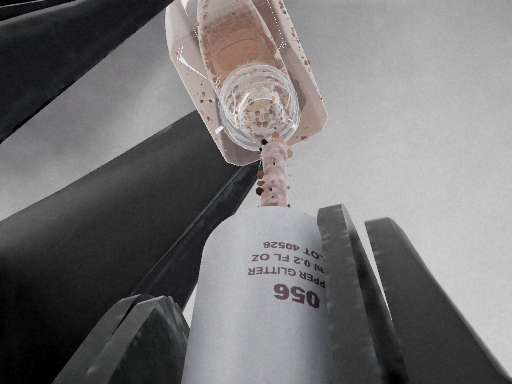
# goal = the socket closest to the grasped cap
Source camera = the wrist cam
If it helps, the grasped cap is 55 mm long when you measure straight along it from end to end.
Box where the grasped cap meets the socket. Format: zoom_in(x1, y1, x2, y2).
zoom_in(170, 40, 410, 280)
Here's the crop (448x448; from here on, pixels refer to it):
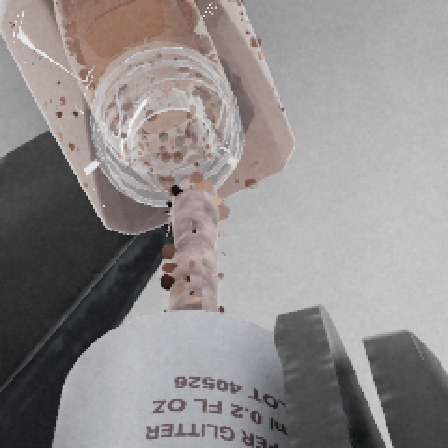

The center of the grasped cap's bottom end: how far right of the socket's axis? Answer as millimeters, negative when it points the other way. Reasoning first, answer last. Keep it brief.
Leading end at (195, 188), socket at (173, 149)
Gap along the axis ≈ 5.9 mm
Pushed straight in, it lands at (182, 152)
Its miss has a component of 7.7 px right
Scale that way ≈ 12.84 px/mm
Offset = 7.7 / 12.84 = 0.6 mm
Final answer: +0.6

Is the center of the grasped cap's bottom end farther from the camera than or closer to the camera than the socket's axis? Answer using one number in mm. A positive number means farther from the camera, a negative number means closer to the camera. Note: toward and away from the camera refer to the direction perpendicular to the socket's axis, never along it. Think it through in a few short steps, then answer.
Leading end at (195, 188), socket at (173, 149)
Gap along the axis ≈ 5.9 mm
Pushed straight in, it lands at (182, 152)
Its miss has a component of 5.5 px farther from the camera
Scale that way ≈ 11.38 px/mm
Offset = 5.5 / 11.38 = 0.5 mm
Final answer: +0.5

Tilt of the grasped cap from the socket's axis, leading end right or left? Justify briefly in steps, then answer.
Leading end at (195, 188)
20 mm back along its center line: (191, 354)
If it were straight, that would be at (253, 347)
The difference has a component of 60.8 px left
At about 16.86 px/mm, that's 60.8 / 16.86 = 3.6 mm
Its rear end leans asin(3.6 / 20) = 10° that way, so its leading end points right
Final answer: right

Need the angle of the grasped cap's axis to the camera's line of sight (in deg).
30°

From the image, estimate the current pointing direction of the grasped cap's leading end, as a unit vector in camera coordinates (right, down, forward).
[0.04, -0.56, 0.83]
